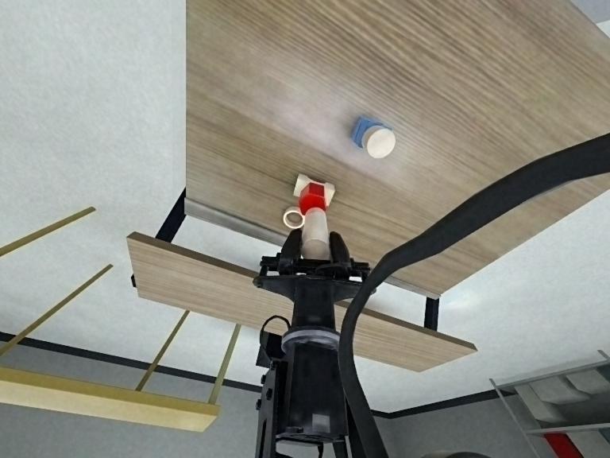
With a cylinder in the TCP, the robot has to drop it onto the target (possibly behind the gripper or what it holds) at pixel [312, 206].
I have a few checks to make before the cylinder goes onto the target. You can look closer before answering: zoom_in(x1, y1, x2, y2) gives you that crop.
zoom_in(220, 170, 360, 310)
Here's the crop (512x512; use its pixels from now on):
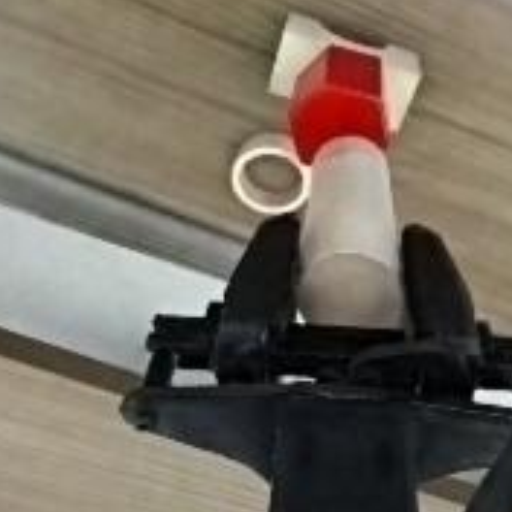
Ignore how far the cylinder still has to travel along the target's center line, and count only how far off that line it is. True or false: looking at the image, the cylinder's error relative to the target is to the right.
True
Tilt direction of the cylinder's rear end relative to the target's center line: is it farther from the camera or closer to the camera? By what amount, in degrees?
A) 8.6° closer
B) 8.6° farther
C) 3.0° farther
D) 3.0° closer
A
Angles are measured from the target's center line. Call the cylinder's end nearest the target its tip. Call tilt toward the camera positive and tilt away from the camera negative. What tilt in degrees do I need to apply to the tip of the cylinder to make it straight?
+8.6°
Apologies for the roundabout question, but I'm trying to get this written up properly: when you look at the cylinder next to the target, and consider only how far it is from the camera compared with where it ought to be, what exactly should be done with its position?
Move it closer to the camera
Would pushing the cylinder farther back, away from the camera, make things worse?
Yes
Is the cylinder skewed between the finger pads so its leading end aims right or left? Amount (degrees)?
0.7° right
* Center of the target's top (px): x=338, y=133
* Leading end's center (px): x=349, y=170
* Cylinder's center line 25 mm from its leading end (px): x=348, y=197
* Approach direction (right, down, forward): [0.07, -0.58, 0.81]
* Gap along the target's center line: 4.8 mm
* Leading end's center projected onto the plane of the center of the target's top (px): x=350, y=164
